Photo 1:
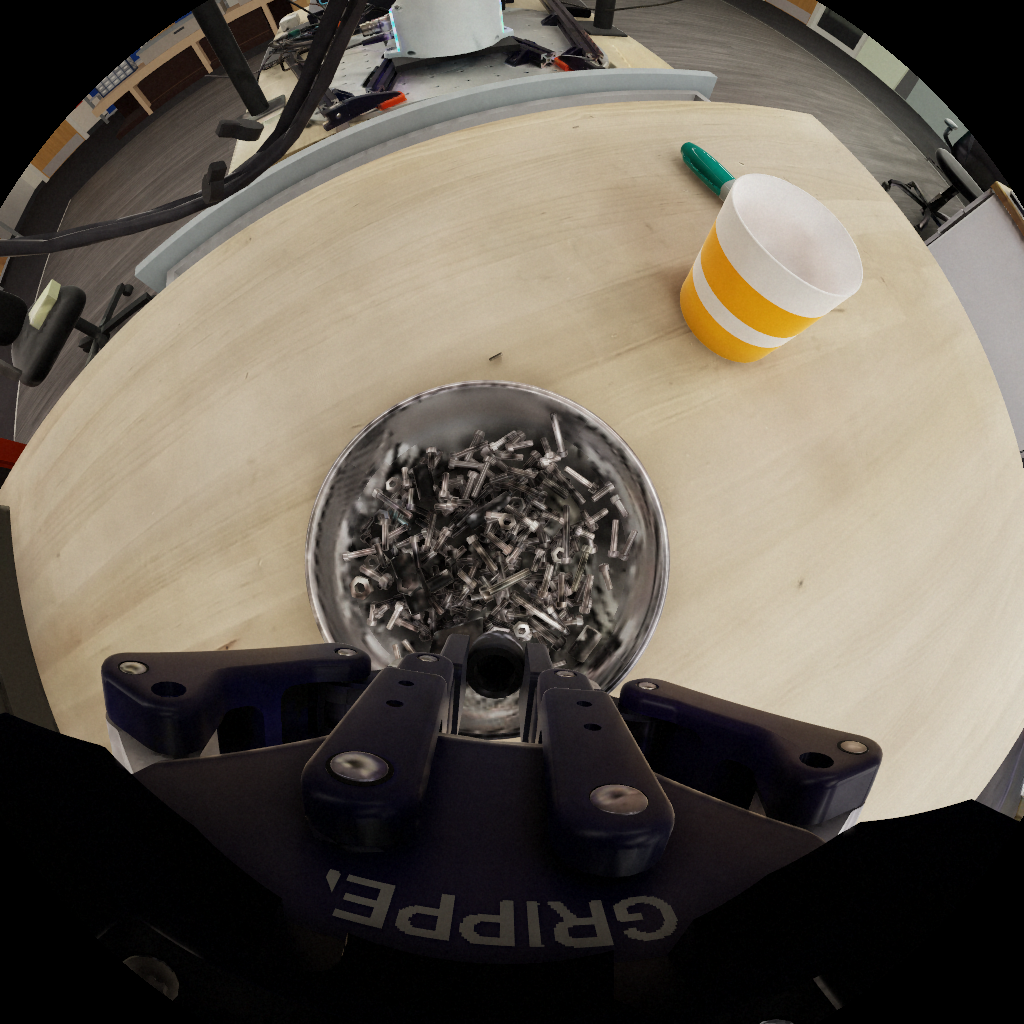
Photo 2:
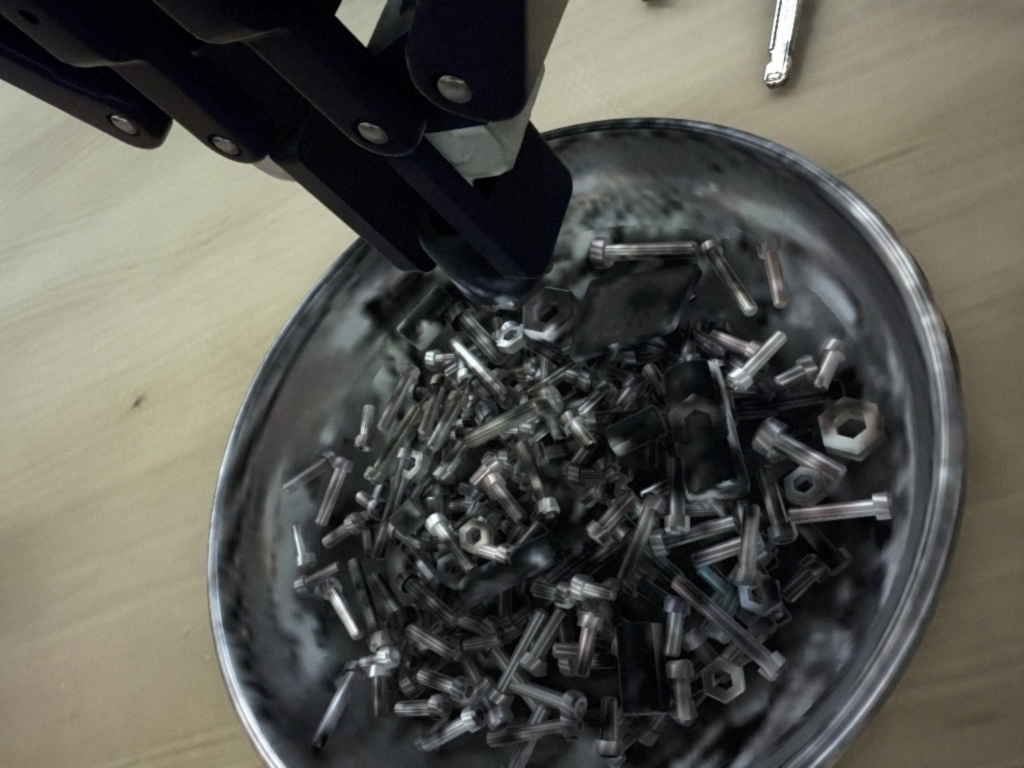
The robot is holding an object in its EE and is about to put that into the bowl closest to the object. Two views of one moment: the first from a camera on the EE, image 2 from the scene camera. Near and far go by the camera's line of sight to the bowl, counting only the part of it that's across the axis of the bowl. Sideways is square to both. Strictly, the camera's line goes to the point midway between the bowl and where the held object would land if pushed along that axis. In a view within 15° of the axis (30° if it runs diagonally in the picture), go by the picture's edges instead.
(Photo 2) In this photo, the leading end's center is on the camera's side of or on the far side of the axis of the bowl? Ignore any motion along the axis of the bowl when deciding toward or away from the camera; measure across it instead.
far side

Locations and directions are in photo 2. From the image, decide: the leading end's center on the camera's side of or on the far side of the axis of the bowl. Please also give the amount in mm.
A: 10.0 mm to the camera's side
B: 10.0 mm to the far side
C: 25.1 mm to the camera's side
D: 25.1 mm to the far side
D

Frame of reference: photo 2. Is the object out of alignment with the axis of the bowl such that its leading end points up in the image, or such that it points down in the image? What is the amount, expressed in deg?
3° down

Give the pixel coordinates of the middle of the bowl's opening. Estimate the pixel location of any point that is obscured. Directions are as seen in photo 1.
(480, 563)

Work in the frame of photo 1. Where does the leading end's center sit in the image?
(497, 656)

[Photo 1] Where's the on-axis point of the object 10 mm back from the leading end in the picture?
(495, 666)

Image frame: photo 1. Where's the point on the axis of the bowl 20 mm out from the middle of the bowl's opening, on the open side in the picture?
(473, 566)

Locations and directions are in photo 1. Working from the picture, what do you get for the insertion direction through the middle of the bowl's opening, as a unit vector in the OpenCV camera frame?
[0.02, 0.08, 1.00]

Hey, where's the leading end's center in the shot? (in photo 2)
(505, 261)

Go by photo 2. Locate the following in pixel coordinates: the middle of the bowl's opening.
(508, 437)

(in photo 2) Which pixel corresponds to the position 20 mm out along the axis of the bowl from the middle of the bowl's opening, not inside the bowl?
(450, 392)

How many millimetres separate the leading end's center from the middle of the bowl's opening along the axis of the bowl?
5.9 mm

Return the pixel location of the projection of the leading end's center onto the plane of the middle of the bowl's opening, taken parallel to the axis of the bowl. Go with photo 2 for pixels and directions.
(519, 277)

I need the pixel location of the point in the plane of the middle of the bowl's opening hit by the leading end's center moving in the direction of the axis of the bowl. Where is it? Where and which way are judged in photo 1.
(498, 652)

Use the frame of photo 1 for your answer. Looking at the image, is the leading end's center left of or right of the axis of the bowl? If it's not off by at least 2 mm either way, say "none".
right
